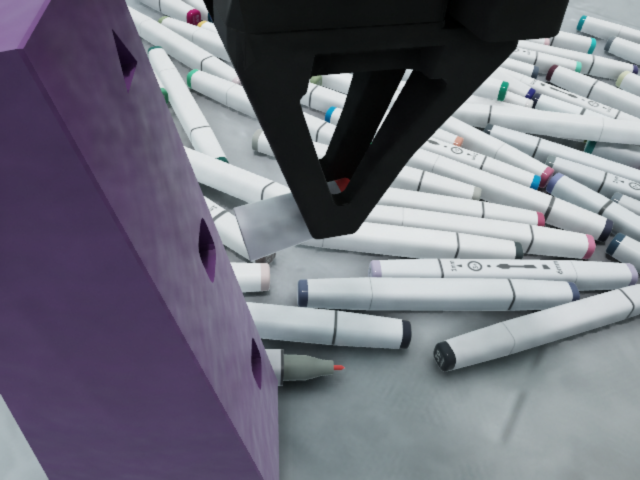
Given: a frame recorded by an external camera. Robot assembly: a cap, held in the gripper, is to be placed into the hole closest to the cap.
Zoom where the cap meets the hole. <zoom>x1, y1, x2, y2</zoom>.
<zoom>150, 130, 320, 300</zoom>
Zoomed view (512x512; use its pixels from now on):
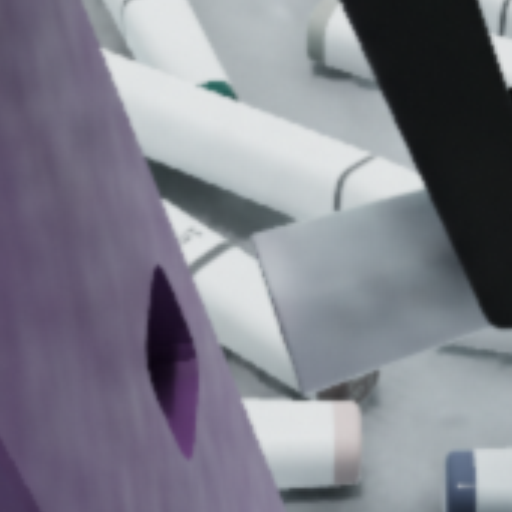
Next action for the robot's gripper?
Swing the cap's rear end 9 deg down in the image and 12 deg towards the camera, pivoting on its leading end. Twist it 5 deg clockwise, as seen from its rear end. Shift the cap 3 mm down in the image and 3 mm towards the camera. Then push it straight in.
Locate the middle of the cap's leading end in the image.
[276, 316]
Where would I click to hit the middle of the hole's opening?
[173, 362]
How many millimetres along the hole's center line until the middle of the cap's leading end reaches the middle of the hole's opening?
10 mm
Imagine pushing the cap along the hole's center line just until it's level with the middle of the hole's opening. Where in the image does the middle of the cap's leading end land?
[177, 332]
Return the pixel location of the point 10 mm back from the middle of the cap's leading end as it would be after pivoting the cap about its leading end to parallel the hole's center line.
[371, 301]
